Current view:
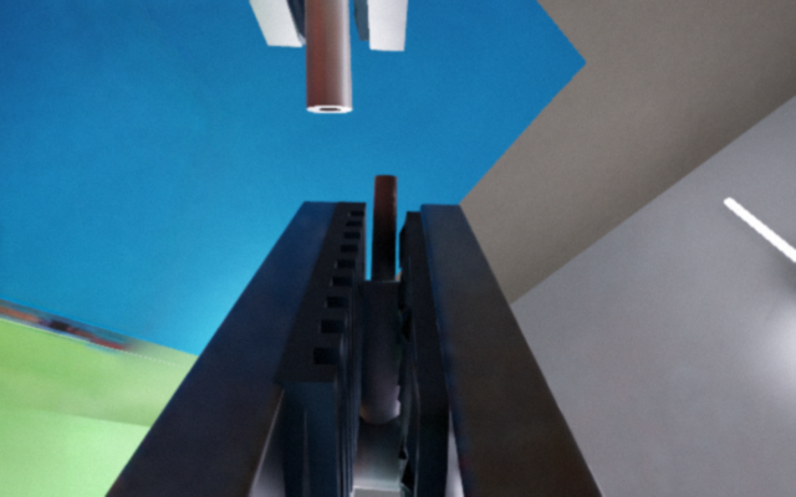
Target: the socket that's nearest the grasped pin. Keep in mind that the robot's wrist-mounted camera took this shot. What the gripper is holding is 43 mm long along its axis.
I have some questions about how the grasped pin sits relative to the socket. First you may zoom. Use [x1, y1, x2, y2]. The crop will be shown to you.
[210, 70, 600, 460]
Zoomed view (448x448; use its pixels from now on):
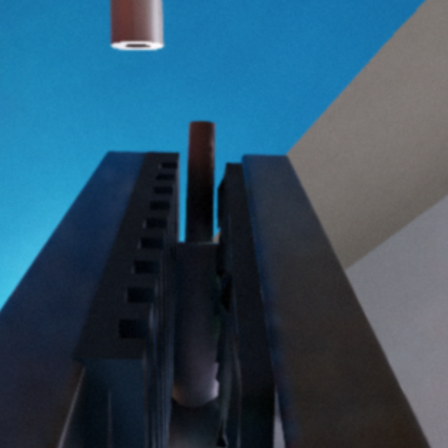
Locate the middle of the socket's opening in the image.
(137, 45)
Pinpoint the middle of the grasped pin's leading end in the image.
(202, 121)
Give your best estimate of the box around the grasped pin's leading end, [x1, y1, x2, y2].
[189, 118, 215, 123]
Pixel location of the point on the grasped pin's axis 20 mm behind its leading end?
(197, 285)
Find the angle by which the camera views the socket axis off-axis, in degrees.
79.0
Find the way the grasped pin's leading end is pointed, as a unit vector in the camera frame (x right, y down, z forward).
[0.03, -1.00, 0.03]
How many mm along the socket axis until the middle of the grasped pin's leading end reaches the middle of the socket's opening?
9.2 mm
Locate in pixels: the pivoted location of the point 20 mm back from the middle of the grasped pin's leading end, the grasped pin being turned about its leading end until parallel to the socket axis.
(197, 282)
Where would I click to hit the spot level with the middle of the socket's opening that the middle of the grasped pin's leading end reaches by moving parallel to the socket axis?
(204, 44)
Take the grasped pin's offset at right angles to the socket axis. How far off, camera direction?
2.4 mm too close to the camera.
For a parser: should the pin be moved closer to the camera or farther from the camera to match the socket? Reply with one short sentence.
It should be moved farther from the camera.
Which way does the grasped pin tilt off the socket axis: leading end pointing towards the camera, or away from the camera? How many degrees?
6.4° away
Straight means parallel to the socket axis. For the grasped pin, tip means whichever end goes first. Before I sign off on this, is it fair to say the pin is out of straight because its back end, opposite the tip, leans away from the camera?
No
